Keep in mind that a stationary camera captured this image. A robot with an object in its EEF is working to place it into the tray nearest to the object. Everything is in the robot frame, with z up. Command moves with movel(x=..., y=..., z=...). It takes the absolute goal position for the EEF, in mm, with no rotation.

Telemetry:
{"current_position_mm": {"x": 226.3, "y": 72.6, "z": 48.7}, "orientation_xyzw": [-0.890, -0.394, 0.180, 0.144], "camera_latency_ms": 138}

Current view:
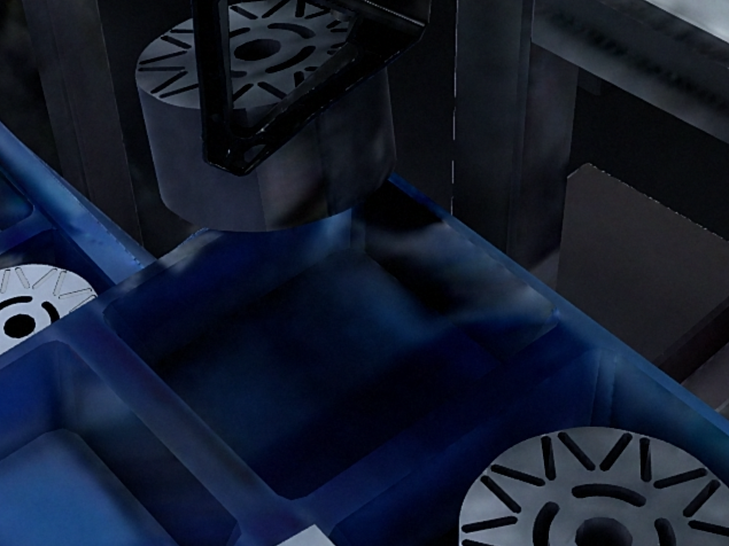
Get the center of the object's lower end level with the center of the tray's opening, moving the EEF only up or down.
movel(x=226.3, y=72.6, z=19.3)
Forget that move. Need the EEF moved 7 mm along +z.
movel(x=226.3, y=72.6, z=55.7)
